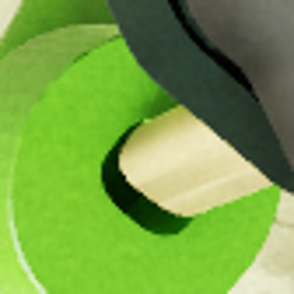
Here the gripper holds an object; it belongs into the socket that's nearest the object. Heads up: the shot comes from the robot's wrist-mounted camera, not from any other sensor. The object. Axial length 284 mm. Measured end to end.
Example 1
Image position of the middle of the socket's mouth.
(157, 178)

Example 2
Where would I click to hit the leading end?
(170, 168)

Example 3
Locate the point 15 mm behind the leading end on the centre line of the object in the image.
(202, 154)

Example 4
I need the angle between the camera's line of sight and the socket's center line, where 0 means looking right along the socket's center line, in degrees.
31.6

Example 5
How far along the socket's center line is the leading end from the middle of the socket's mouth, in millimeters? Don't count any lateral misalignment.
5.5 mm

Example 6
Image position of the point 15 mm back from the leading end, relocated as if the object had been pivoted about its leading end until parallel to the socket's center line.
(211, 174)

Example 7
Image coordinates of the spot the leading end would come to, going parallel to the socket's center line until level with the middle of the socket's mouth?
(156, 166)

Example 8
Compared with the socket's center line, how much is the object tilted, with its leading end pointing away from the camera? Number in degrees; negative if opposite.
9.8

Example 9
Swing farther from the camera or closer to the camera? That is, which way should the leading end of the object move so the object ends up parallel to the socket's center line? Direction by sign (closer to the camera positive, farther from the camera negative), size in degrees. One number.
9.8

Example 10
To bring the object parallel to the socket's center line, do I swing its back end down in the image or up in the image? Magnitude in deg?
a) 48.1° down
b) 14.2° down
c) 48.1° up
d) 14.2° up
b

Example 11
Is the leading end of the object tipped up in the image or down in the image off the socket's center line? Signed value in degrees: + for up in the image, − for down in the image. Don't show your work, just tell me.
-14.2

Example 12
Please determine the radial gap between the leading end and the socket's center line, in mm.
2.6
